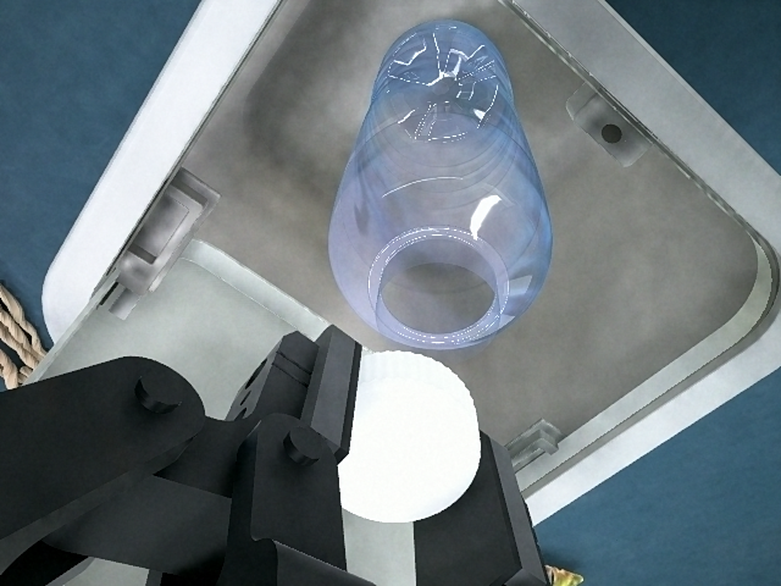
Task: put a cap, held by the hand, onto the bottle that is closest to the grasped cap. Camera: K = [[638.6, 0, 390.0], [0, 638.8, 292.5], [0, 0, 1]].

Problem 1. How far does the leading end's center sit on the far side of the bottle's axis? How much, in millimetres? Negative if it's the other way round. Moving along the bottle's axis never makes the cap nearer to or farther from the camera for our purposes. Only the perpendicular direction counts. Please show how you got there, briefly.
Leading end at (394, 422), bottle at (437, 290)
Gap along the axis ≈ 26.2 mm
Pushed straight on, it lands at (402, 341)
Its miss has a component of 52.3 px farther from the camera
Scale that way ≈ 3.69 px/mm
Offset = 52.3 / 3.69 = 14.2 mm
So: 14.2

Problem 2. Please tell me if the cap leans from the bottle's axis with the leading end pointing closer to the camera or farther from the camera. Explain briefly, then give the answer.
If it were straight, the cap would be seen about 44° from end-on
It's seen about 33° from end-on
Its tail end leans 44 - 33 = 11° closer to the camera, so its leading end points farther from the camera
So: Farther

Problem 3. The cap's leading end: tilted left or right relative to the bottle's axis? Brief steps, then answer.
Leading end at (394, 422)
10 mm back along its center line: (394, 453)
If it were straight, that would be at (391, 461)
The difference has a component of 3.1 px right
At about 5.54 px/mm, that's 3.1 / 5.54 = 0.6 mm
Its tail end leans asin(0.6 / 10) = 3° that way, so its leading end points left
So: Left

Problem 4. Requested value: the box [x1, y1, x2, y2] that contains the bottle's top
[366, 227, 510, 347]

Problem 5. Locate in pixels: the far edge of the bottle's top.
(433, 347)

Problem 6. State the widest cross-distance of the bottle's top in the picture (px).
143 px

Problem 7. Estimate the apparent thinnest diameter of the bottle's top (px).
120 px

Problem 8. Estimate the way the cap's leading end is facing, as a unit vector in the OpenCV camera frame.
[0.01, -0.38, 0.93]

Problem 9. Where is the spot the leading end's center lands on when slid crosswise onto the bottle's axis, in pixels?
(436, 368)

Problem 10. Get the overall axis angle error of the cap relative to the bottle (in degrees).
11°
